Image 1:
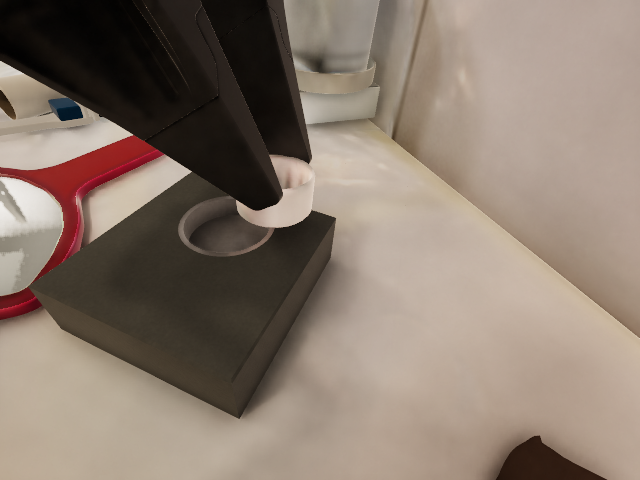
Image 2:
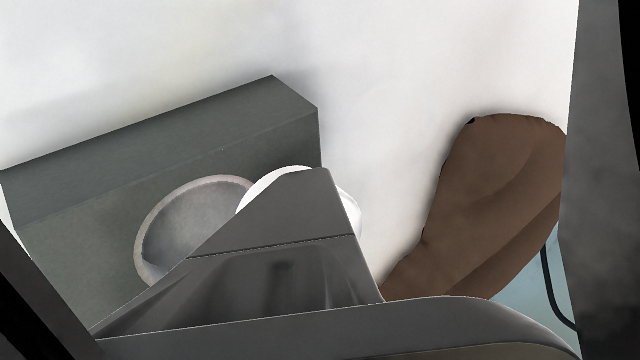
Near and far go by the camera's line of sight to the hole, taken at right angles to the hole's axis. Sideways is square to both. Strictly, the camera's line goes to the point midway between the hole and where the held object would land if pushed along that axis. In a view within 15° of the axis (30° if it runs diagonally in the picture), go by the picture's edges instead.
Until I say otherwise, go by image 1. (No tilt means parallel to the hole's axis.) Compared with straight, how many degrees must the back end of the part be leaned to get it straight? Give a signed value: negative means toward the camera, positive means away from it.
-5°
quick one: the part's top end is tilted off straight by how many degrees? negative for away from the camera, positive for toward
-5°
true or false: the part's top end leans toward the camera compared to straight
false
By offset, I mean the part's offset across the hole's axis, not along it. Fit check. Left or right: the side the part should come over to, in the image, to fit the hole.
Left
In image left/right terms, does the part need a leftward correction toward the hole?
Yes
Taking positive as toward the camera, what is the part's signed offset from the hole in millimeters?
+5.0 mm
